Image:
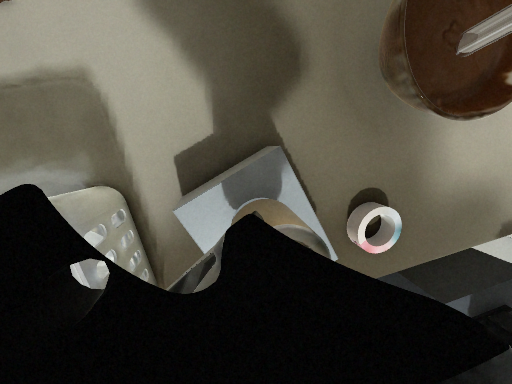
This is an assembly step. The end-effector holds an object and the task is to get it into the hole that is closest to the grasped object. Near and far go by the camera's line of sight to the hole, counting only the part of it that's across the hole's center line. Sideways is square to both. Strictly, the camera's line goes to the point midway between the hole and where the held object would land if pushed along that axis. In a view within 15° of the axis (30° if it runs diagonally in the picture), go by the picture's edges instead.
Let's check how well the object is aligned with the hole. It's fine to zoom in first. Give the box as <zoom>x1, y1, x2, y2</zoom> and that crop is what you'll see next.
<zoom>170, 140, 310, 280</zoom>
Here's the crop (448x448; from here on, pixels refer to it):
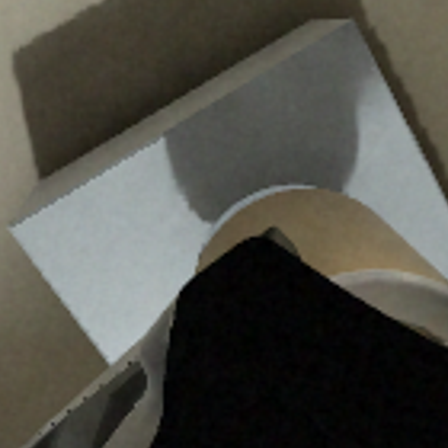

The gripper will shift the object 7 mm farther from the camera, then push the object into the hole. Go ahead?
Yes. It's already straight, so go ahead.
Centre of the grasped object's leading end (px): (302, 295)
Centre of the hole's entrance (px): (289, 275)
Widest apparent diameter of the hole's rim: 188 px
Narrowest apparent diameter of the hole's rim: 172 px
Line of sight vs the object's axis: 26°
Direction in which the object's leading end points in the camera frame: [-0.15, -0.21, 0.97]
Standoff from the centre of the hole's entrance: 26 mm
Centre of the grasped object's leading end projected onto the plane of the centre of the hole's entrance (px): (276, 248)
